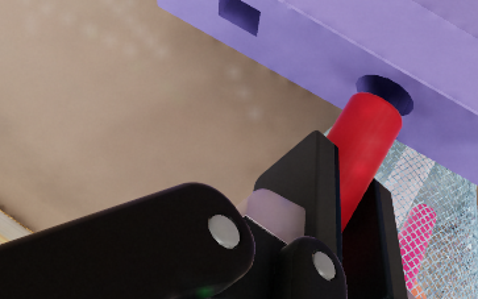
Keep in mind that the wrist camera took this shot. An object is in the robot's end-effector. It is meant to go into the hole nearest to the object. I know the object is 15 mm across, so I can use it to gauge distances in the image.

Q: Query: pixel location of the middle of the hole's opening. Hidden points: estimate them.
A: [384, 96]
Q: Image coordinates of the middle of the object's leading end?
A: [378, 108]
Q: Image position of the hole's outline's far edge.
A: [376, 110]
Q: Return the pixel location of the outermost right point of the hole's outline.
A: [412, 110]
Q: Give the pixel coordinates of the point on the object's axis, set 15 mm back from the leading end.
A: [349, 156]
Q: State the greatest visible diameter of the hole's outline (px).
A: 63 px
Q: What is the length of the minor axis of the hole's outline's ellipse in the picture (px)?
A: 33 px
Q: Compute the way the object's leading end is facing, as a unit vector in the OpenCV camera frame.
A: [0.47, -0.81, 0.35]
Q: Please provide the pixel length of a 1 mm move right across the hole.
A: 3.8
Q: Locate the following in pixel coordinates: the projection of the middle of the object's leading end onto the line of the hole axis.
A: [375, 112]
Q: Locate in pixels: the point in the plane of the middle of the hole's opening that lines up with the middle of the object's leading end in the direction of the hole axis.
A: [387, 92]
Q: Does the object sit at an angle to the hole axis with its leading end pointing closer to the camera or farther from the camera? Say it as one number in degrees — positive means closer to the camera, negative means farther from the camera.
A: 5.5
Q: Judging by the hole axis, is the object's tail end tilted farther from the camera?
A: Yes
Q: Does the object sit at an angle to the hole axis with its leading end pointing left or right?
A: Right
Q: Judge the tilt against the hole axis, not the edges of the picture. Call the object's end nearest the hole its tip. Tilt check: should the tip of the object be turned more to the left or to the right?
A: left
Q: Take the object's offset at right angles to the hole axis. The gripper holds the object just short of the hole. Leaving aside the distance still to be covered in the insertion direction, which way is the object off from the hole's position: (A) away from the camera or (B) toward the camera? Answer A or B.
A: B
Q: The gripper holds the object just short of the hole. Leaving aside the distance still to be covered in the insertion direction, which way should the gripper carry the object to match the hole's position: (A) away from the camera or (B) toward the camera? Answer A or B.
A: A
